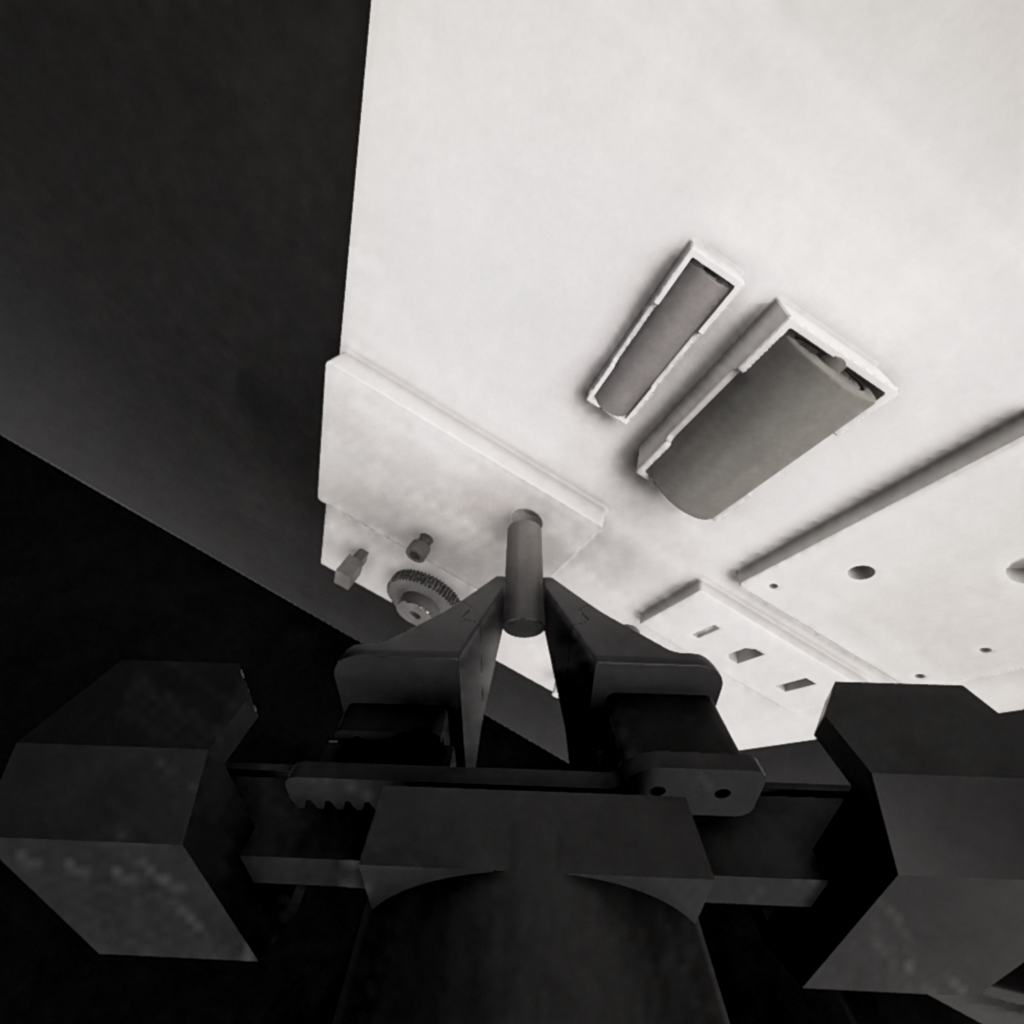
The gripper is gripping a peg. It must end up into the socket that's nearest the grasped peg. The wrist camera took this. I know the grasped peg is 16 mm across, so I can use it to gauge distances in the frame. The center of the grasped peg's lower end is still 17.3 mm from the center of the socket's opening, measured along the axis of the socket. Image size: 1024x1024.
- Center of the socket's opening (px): [526, 521]
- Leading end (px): [524, 530]
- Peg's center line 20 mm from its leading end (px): [524, 565]
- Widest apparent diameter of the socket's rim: 32 px
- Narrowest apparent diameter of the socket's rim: 22 px
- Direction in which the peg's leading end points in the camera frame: [0.03, -0.72, 0.69]
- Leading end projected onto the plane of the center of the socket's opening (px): [534, 507]
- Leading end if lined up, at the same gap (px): [516, 544]
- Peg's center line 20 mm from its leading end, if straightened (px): [510, 561]
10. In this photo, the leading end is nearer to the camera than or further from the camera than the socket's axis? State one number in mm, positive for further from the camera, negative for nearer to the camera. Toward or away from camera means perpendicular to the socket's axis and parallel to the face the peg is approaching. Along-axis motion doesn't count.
-11.6
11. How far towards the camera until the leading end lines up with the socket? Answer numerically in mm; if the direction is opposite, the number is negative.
-11.6
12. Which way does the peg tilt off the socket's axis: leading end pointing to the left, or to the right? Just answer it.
Left
